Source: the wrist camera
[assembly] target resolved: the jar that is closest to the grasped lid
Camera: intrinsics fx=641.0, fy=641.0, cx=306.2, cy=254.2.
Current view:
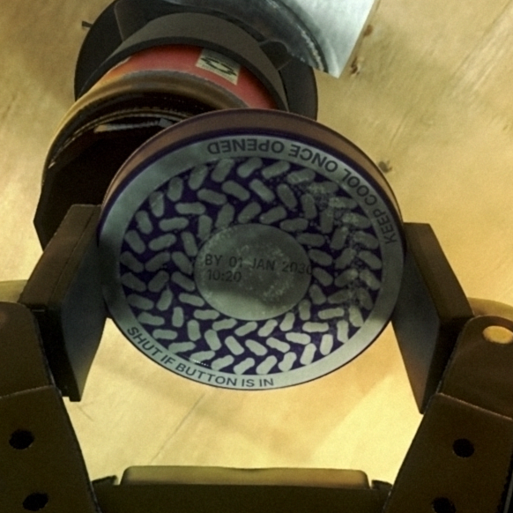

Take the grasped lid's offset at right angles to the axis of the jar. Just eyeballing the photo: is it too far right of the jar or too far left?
It's too far right.
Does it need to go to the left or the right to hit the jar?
left
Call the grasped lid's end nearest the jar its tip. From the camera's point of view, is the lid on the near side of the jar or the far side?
The near side.
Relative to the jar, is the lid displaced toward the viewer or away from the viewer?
Toward the viewer
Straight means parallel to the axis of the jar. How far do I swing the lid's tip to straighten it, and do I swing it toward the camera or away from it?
5°, away from the camera
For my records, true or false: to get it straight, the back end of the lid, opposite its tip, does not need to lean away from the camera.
True
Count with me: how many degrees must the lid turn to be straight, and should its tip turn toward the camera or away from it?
5 degrees, away from the camera.
